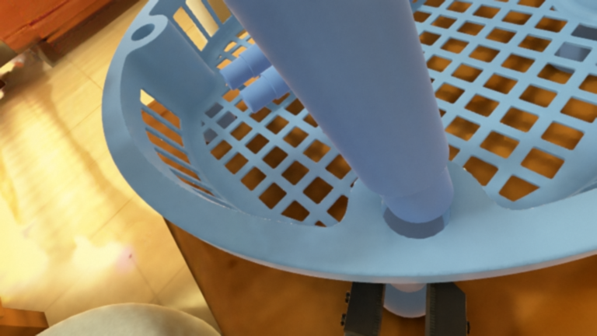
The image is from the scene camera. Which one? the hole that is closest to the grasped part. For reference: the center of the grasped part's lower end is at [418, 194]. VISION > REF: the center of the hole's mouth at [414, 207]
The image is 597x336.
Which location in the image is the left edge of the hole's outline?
[381, 201]
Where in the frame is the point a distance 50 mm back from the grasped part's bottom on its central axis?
[349, 59]
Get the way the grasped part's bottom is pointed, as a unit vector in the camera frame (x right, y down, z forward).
[0.52, 0.51, 0.69]
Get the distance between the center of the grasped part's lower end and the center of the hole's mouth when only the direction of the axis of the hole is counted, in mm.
3 mm
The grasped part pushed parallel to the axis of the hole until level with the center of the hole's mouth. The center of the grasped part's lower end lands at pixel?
[417, 199]
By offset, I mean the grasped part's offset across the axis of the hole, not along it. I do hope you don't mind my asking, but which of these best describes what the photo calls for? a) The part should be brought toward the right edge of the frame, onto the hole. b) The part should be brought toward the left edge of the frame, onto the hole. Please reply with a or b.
b
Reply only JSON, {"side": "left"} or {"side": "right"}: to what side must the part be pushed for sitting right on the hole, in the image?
{"side": "left"}
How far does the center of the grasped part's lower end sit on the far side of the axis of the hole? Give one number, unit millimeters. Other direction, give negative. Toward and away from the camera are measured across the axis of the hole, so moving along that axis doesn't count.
3
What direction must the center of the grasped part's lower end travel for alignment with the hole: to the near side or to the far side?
Near side
